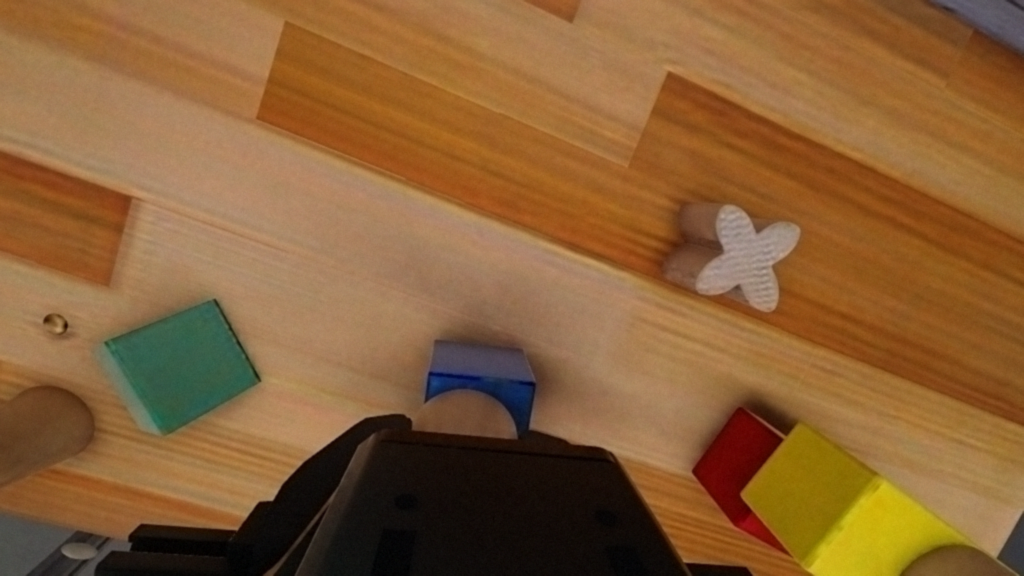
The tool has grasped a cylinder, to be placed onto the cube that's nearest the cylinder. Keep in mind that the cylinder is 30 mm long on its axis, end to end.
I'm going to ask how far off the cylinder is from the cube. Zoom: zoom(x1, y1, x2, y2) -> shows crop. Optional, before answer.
zoom(330, 326, 580, 576)
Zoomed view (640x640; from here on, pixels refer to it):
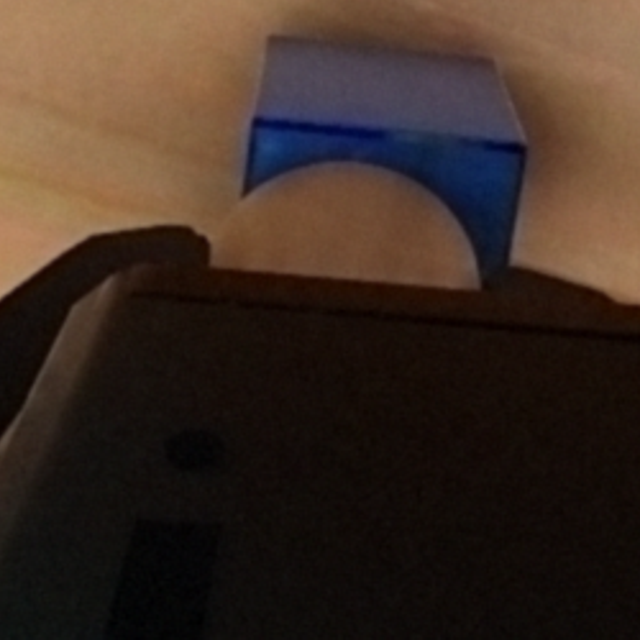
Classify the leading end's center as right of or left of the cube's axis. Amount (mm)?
3 mm left
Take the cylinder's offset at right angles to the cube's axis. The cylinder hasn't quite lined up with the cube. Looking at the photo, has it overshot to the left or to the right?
It has overshot to the left.
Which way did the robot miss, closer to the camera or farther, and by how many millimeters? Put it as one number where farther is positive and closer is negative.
+2 mm
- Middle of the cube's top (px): (372, 266)
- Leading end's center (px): (340, 290)
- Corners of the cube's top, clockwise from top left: (247, 115), (531, 143), (488, 406), (216, 386)
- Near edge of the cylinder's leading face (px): (337, 158)
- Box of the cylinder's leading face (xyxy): [199, 158, 478, 415]
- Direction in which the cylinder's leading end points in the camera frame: [-0.08, -0.18, 0.98]
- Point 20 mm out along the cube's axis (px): (377, 375)
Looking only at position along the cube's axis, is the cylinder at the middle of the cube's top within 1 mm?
Yes
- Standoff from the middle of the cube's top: 0 mm
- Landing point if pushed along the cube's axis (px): (340, 287)
